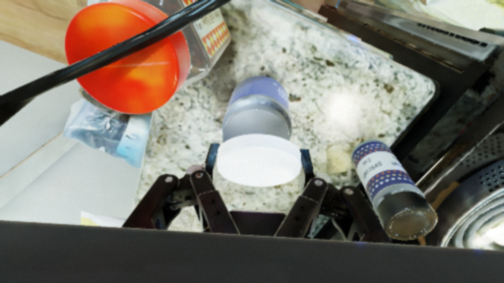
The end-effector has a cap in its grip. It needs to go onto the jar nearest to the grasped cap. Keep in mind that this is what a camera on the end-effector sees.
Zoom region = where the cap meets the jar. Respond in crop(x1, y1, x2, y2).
crop(210, 60, 350, 200)
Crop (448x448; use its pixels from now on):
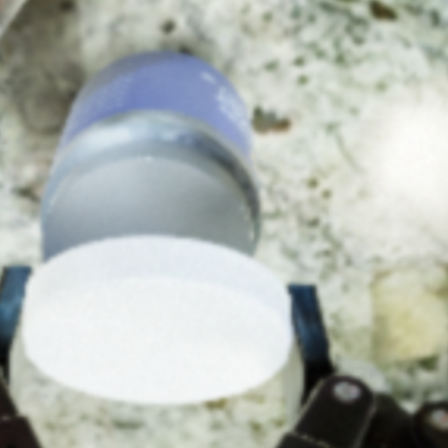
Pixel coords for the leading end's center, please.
(156, 309)
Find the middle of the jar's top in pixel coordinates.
(146, 254)
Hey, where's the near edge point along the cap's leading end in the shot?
(162, 233)
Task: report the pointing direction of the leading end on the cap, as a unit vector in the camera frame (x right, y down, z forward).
[0.06, -0.84, 0.54]
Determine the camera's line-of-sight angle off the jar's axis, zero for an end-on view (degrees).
32
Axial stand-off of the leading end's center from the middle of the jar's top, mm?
25 mm
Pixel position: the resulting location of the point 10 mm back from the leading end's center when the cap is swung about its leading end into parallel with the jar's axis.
(155, 334)
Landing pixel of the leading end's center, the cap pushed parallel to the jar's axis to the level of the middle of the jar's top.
(159, 256)
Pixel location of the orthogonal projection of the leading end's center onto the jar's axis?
(142, 307)
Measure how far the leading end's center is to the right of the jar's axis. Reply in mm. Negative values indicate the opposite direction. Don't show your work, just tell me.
+3
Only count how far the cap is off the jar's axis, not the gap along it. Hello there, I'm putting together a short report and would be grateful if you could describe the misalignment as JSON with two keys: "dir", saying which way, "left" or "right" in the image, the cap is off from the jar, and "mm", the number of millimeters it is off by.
{"dir": "right", "mm": 3}
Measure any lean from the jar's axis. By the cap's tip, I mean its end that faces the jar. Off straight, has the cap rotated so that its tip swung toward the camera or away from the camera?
Toward the camera
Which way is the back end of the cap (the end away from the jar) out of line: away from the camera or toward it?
Away from the camera
